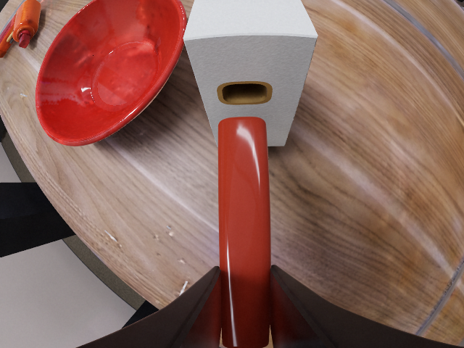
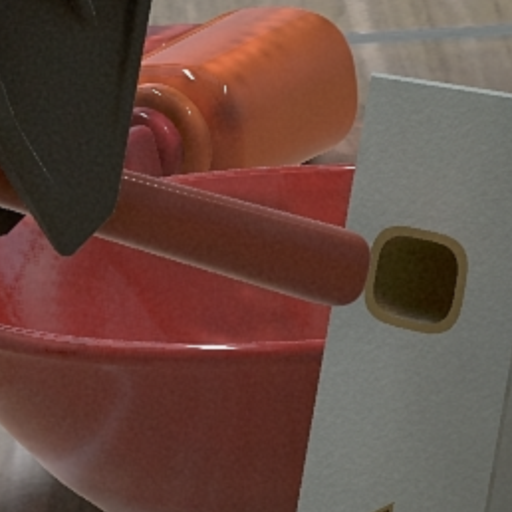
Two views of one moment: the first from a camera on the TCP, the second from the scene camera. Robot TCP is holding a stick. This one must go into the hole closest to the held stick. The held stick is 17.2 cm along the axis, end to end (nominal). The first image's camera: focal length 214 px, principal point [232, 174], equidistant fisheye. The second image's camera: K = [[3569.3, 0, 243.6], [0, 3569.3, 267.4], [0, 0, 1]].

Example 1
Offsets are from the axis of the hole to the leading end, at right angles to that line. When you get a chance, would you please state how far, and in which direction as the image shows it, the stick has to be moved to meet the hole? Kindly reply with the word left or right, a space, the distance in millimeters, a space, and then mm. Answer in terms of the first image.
right 1.6 mm
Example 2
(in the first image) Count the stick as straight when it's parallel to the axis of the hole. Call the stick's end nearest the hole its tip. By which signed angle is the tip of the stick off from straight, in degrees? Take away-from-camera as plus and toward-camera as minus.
+6°
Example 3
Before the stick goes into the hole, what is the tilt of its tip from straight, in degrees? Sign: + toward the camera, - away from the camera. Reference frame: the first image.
-6°
